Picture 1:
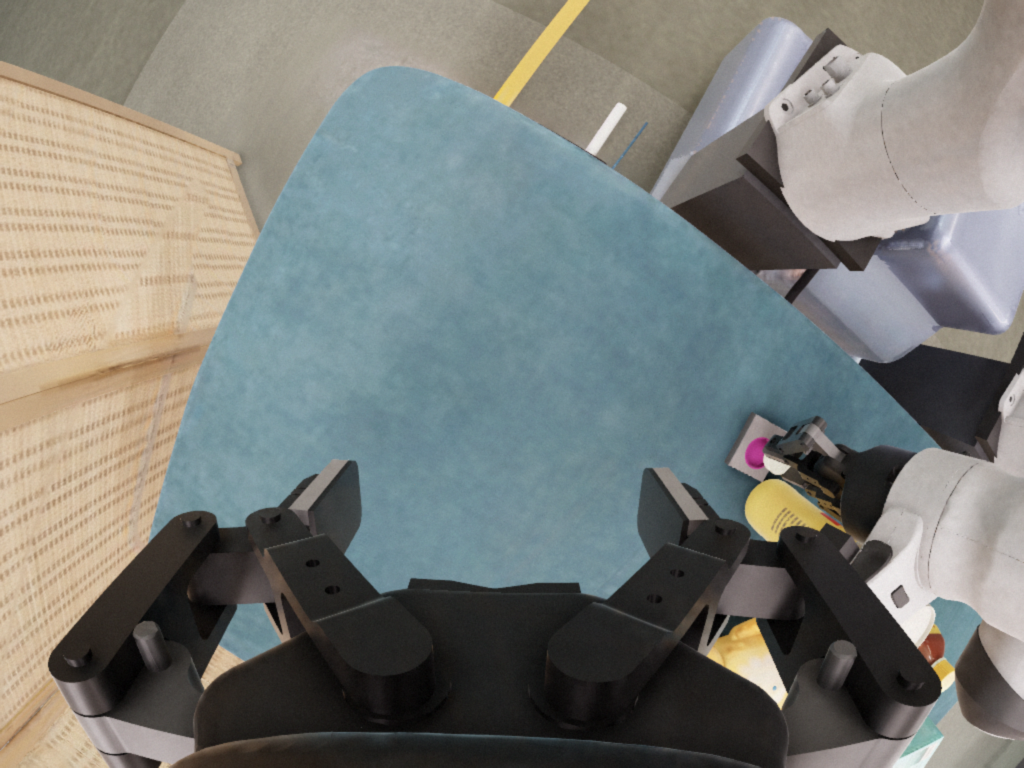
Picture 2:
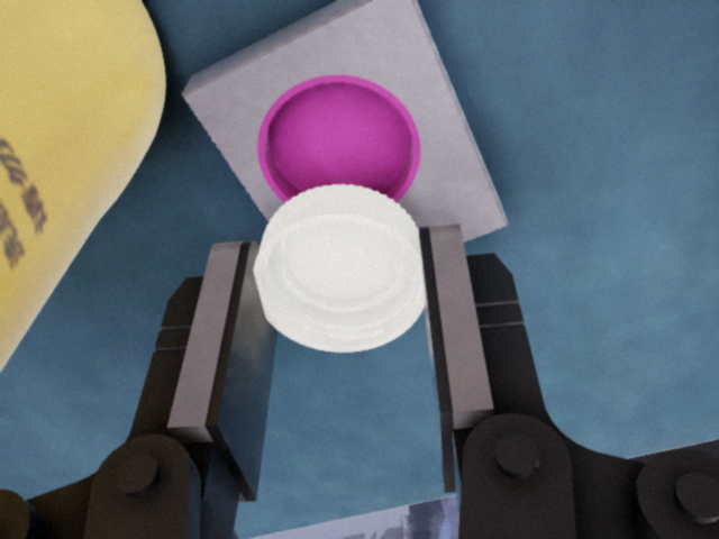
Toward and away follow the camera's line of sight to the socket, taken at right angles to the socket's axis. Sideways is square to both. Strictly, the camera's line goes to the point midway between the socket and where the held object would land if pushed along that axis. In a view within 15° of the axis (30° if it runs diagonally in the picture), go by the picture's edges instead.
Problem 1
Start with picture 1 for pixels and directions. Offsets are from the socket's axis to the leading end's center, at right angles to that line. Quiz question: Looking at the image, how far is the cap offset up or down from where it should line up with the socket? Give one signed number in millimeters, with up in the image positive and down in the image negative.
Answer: +7 mm
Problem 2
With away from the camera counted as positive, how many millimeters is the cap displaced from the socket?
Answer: 1 mm
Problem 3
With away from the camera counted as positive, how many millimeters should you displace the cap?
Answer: -1 mm
